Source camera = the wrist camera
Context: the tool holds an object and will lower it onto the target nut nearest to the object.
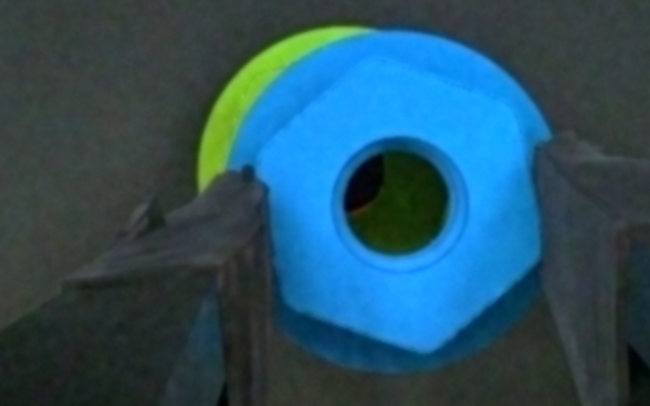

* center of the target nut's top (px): (337, 170)
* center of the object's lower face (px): (393, 202)
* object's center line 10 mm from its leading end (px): (398, 204)
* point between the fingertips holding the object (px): (399, 184)
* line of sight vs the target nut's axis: 4.2 deg
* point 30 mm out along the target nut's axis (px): (315, 158)
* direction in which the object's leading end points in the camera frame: [0.01, -0.02, 1.00]
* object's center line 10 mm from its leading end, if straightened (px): (389, 200)
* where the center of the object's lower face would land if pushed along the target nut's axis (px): (396, 203)
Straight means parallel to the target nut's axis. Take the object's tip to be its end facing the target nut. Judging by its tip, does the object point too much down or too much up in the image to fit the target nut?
up
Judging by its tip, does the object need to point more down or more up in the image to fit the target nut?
down
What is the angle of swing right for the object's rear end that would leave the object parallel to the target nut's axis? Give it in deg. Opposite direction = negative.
-4.5
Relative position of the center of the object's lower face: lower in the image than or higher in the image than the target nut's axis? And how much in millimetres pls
lower, 4 mm
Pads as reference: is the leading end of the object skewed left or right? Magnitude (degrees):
left, 0.2 deg
